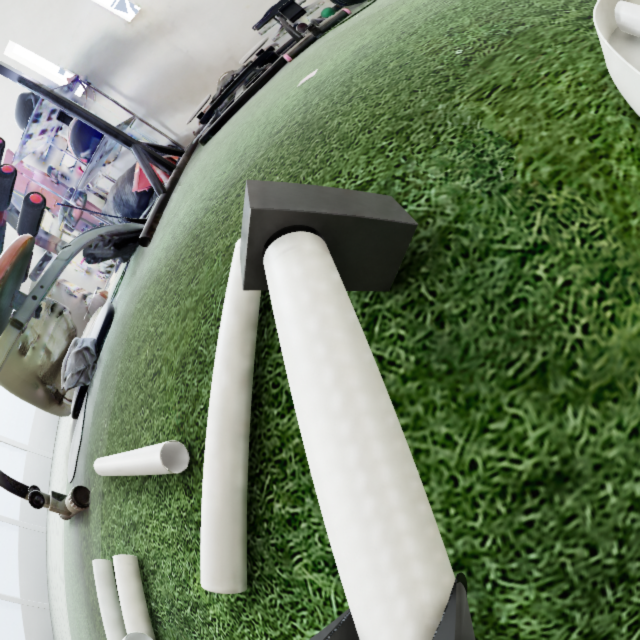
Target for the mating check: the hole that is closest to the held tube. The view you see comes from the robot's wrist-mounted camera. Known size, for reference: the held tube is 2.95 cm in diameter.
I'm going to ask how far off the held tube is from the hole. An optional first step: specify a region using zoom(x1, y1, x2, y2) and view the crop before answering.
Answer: zoom(170, 160, 490, 480)
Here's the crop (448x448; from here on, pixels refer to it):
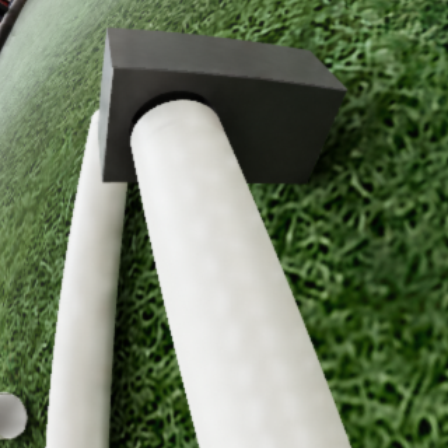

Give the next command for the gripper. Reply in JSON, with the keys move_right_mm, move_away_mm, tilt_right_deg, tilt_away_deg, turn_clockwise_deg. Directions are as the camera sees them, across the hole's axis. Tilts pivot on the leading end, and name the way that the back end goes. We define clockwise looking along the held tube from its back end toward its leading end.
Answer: {"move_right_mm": 0.1, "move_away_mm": 0.5, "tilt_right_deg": 0, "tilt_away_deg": -5, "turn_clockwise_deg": 0}
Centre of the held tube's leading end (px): [176, 137]
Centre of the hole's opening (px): [174, 131]
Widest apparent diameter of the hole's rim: 92 px
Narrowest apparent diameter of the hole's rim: 74 px
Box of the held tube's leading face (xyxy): [130, 99, 220, 170]
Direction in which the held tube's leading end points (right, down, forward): [-0.25, -0.77, 0.59]
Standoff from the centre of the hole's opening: 4 mm
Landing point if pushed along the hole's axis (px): [174, 130]
